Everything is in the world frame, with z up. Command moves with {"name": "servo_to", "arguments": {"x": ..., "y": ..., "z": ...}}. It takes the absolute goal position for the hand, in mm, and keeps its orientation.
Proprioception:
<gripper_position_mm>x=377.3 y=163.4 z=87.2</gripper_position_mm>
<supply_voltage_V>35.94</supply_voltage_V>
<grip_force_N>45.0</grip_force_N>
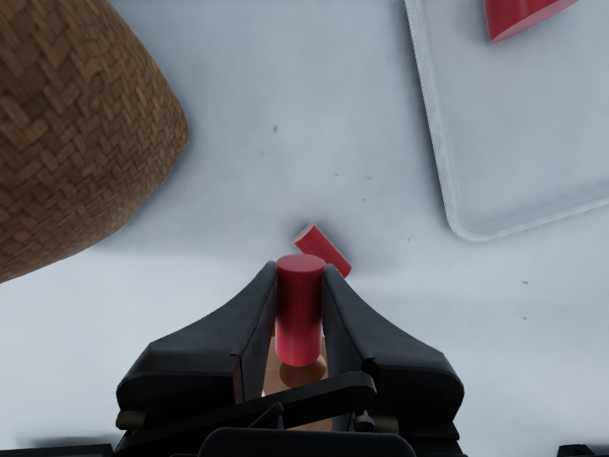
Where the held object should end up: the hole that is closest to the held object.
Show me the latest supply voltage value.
35.94 V
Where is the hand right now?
x=377.3 y=163.4 z=87.2
